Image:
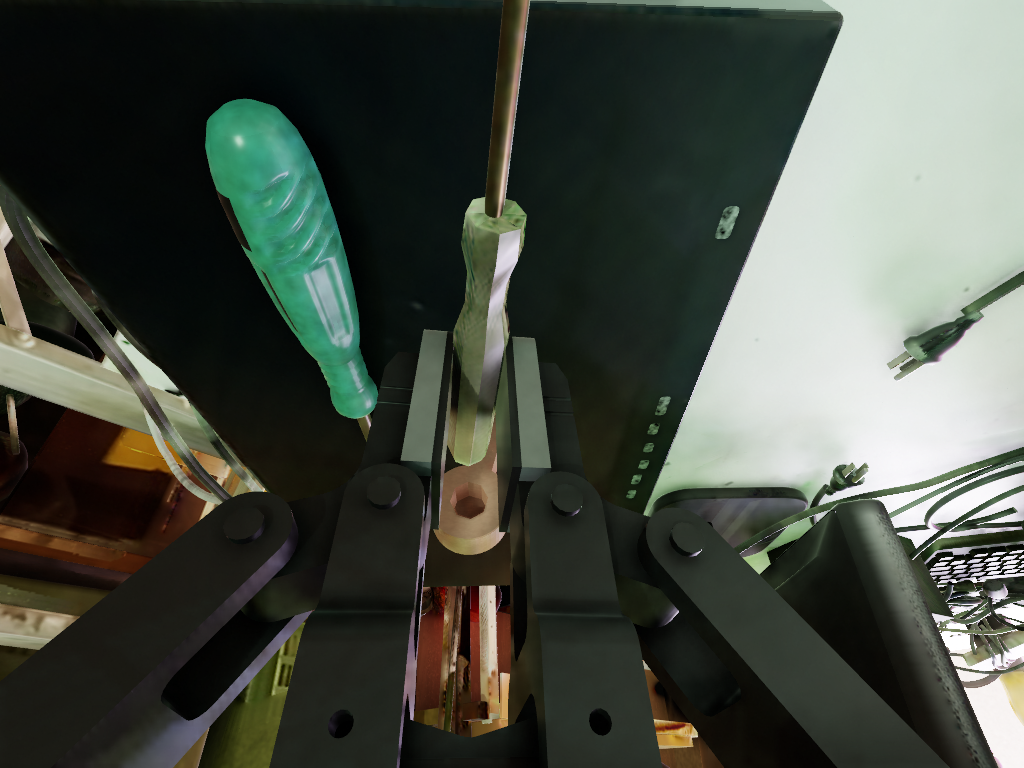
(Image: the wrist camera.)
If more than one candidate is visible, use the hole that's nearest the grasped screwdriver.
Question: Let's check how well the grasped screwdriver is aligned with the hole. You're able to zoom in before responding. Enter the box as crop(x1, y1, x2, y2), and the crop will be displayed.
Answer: crop(320, 280, 590, 550)
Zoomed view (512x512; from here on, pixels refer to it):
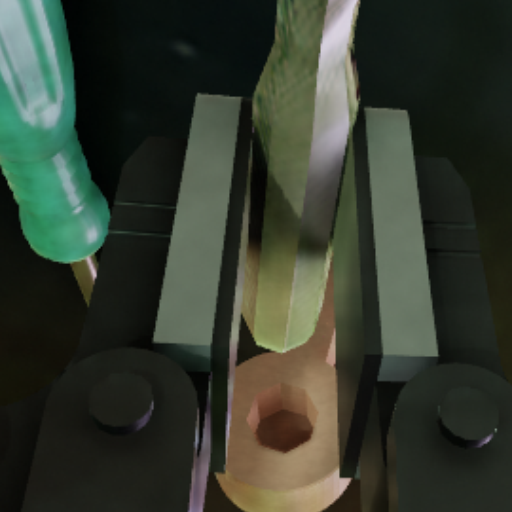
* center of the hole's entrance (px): (282, 417)
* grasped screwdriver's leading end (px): (279, 320)
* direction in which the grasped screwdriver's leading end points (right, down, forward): [-0.12, 0.60, 0.79]
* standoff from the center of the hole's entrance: 39.6 mm
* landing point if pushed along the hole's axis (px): (288, 436)
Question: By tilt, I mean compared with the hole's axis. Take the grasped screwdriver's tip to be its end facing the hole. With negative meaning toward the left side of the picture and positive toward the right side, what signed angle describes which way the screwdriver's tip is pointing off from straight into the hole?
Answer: -5.3°
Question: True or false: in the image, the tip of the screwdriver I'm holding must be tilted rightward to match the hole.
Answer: True
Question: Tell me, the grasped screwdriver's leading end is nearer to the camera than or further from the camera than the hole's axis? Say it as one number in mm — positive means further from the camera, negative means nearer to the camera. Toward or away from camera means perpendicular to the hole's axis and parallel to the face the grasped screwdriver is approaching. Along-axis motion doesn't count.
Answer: -3.8
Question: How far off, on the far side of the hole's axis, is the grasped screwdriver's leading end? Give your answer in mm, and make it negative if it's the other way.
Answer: -3.8
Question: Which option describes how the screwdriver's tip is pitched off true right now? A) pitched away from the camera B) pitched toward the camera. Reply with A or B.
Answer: A
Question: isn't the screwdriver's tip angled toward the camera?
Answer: no
